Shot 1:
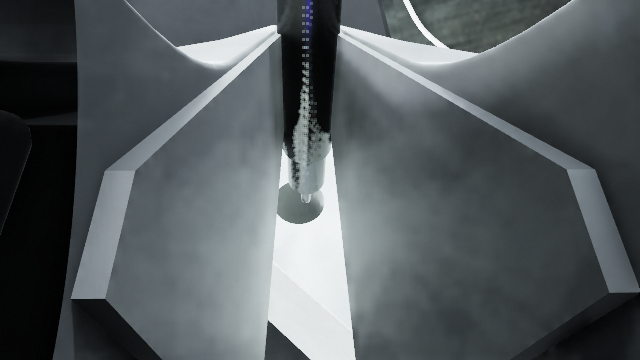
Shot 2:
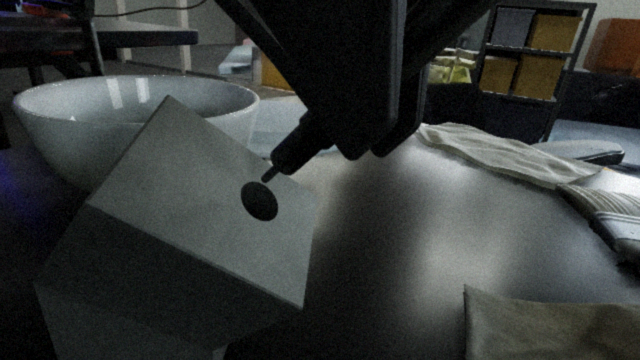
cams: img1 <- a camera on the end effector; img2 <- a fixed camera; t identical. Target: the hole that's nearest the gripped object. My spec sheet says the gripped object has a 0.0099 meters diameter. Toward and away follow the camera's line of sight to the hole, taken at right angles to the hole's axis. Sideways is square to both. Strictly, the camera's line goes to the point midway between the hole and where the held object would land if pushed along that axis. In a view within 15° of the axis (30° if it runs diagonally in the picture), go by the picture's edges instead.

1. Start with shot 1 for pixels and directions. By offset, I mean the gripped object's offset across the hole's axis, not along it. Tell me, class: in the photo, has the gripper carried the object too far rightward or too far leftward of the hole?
It has carried it too far rightward.
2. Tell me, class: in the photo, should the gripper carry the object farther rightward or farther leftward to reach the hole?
It should carry it farther leftward.
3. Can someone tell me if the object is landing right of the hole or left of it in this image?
It's landing right of it.
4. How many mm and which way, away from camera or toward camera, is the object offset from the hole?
3.3 mm toward the camera.
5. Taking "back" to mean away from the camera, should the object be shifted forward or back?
back
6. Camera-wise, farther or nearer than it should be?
Nearer
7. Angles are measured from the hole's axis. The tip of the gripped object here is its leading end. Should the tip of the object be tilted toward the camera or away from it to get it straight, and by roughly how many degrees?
Toward the camera, 2°
